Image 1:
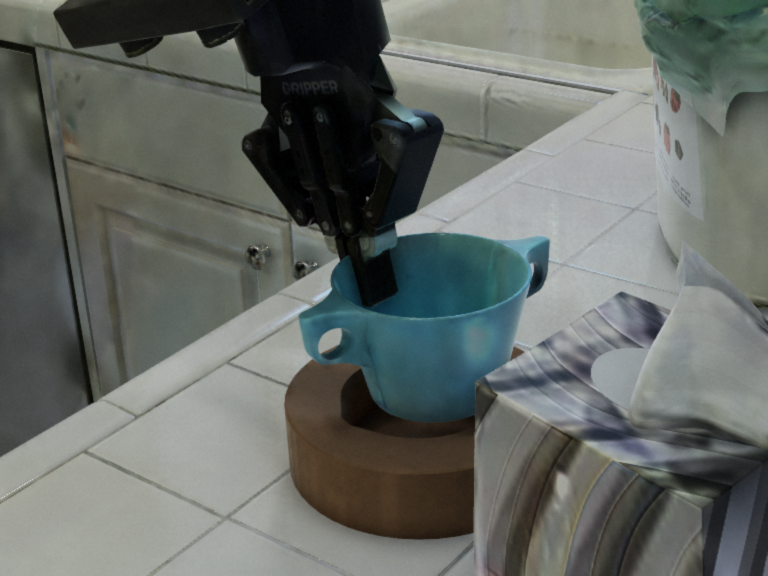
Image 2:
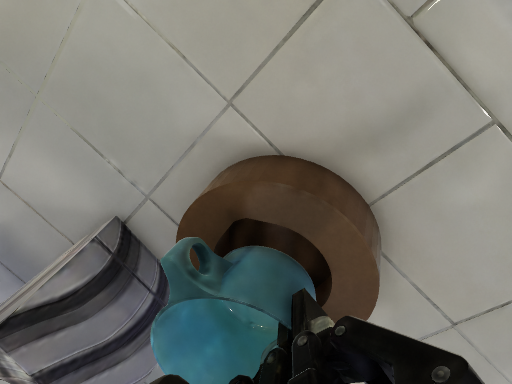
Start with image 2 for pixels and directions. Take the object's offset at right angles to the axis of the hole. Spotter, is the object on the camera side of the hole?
No
